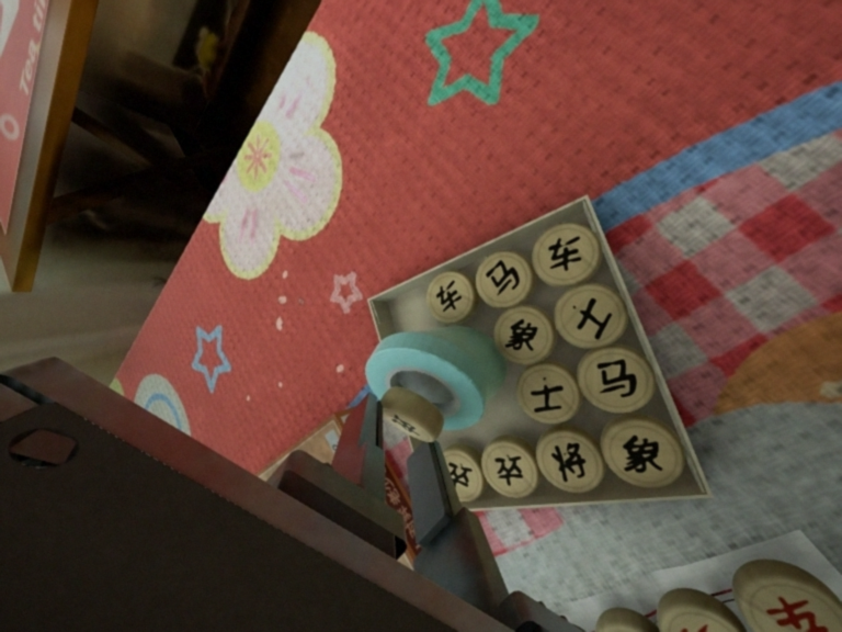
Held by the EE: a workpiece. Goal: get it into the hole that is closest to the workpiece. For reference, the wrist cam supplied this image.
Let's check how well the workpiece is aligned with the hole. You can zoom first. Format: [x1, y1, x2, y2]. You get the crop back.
[370, 340, 500, 470]
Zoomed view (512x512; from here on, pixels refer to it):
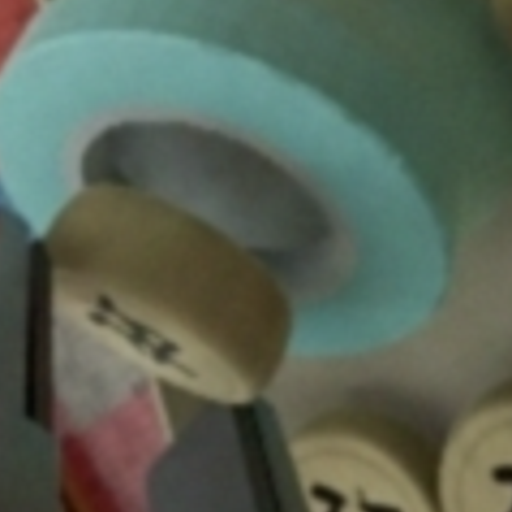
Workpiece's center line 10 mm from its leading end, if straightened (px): (155, 327)
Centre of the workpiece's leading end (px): (188, 248)
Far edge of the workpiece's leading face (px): (178, 280)
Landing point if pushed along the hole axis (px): (204, 210)
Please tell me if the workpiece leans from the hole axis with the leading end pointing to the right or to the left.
Right
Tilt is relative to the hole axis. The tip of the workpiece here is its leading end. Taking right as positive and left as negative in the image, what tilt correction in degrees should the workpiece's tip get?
-6°
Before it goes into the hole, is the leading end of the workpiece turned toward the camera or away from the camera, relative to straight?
toward
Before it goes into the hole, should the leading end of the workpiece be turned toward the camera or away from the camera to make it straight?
away
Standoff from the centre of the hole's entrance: 5 mm
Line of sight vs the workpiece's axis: 74 degrees
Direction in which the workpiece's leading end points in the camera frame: [0.48, -0.73, 0.49]
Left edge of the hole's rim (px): (82, 156)
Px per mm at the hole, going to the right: 8.9
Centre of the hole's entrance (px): (204, 211)
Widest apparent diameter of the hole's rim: 271 px
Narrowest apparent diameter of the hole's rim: 146 px
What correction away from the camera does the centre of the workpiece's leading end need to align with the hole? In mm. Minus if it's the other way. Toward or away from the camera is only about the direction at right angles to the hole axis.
0
